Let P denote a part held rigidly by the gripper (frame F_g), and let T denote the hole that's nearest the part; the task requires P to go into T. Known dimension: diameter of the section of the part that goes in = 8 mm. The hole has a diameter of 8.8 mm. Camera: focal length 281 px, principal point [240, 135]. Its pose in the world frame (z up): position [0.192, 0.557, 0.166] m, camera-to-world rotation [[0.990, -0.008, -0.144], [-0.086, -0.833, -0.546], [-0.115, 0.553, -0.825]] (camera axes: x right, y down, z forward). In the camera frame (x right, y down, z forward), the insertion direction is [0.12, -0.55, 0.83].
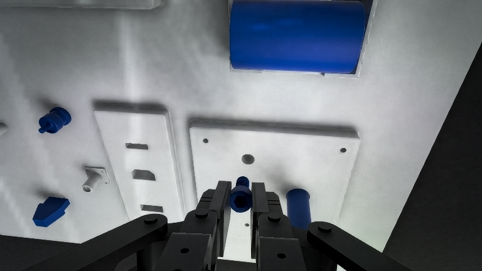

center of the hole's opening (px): [247, 159]
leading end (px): [242, 182]
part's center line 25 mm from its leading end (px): [240, 199]
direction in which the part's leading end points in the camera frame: [0.05, -0.21, 0.98]
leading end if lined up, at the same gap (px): [244, 182]
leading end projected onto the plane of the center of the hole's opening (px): [246, 159]
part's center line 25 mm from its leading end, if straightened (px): [237, 213]
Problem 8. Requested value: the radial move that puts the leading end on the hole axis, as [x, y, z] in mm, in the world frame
[1.0, -0.1, 0.0]
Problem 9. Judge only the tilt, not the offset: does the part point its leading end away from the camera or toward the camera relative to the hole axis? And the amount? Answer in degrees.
away, 22 degrees
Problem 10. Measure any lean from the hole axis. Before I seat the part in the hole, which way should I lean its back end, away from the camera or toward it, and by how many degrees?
Away from the camera, by 22 degrees.
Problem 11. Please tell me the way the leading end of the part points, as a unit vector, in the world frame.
[-0.09, -0.36, -0.93]
